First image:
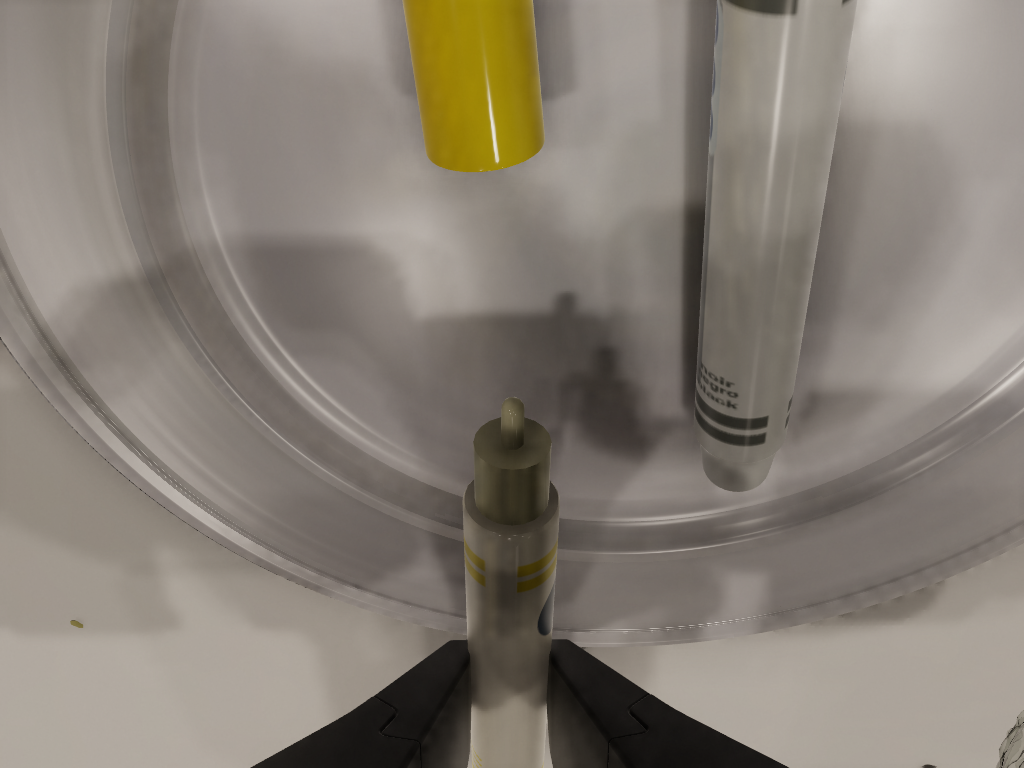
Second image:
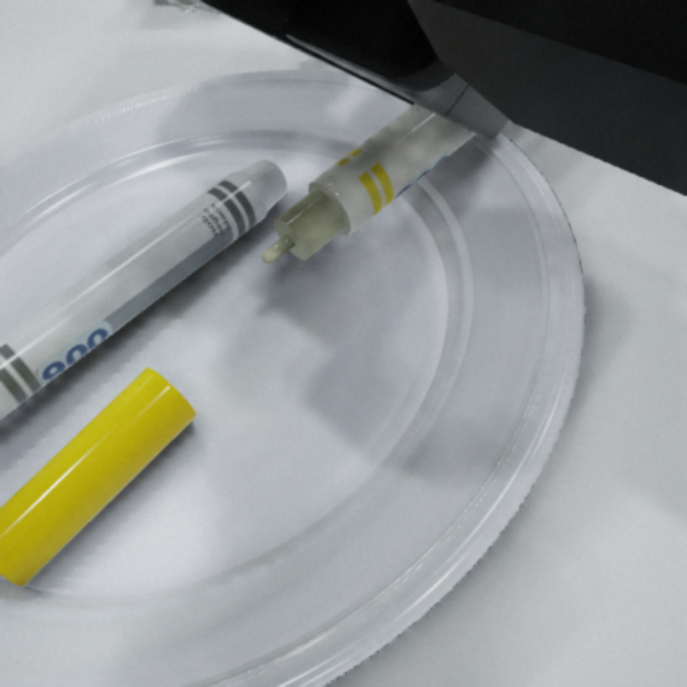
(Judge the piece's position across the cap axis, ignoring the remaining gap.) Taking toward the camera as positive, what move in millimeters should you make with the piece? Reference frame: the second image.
-7 mm
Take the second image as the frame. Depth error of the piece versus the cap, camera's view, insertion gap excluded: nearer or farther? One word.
nearer
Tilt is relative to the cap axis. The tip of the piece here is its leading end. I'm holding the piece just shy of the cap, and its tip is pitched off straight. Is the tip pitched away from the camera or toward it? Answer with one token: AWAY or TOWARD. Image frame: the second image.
AWAY
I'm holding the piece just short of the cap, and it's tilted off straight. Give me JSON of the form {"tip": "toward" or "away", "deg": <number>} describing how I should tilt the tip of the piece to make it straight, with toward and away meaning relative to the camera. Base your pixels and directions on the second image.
{"tip": "toward", "deg": 3}
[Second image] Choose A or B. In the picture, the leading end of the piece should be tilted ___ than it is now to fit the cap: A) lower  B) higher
A
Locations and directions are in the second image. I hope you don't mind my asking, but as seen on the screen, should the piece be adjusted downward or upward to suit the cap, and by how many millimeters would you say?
Downward, 7 mm
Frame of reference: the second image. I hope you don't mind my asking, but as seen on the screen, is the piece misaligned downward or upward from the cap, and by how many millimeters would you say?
Upward, 7 mm
